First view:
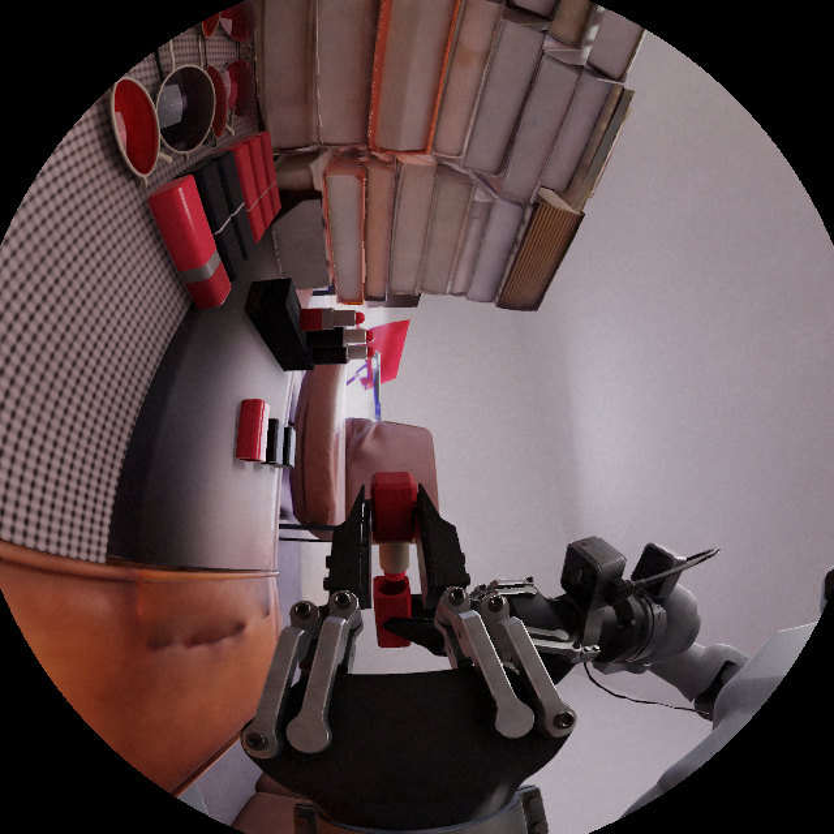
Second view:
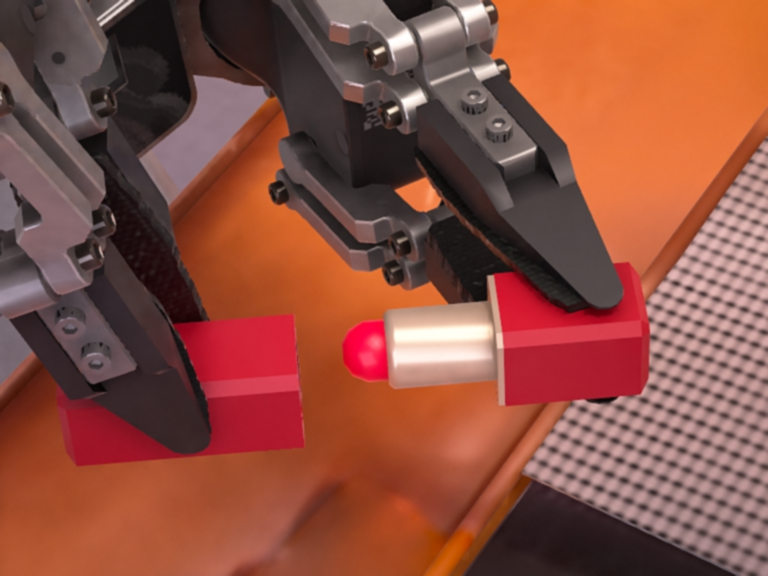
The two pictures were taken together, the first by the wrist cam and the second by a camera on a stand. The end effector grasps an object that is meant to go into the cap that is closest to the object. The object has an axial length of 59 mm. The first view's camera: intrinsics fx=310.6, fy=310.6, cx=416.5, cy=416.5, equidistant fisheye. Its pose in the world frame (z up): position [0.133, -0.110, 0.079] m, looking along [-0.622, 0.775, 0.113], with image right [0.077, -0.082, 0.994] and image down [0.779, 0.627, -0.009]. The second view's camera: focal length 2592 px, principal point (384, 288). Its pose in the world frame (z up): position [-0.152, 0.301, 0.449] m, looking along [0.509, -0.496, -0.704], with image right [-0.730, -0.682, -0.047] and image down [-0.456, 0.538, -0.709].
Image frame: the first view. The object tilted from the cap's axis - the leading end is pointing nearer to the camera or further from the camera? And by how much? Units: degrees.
further, 0.1 degrees
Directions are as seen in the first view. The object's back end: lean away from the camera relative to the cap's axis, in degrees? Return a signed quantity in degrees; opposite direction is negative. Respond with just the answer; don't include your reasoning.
-0.1
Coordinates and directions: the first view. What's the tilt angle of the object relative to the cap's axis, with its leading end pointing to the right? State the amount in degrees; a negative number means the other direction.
-0.2
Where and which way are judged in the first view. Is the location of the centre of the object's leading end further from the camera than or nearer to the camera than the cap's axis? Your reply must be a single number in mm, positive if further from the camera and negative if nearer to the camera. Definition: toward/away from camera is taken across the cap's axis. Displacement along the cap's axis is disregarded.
-4.3
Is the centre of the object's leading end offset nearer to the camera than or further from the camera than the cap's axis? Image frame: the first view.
nearer
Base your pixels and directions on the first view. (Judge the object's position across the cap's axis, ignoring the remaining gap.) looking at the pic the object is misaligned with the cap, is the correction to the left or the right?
to the left
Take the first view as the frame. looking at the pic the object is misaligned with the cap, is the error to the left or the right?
to the right
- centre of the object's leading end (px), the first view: (394, 578)
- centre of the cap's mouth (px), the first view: (391, 586)
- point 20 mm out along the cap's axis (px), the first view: (390, 558)
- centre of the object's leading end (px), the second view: (342, 353)
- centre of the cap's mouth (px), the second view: (299, 380)
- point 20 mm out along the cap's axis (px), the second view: (401, 372)
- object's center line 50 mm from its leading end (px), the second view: (596, 331)
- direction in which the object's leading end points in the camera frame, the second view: [-1.00, 0.09, -0.02]
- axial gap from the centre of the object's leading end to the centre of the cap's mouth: 8.9 mm
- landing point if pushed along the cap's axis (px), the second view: (297, 357)
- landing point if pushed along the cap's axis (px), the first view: (395, 590)
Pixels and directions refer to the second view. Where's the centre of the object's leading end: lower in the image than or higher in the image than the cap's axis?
higher
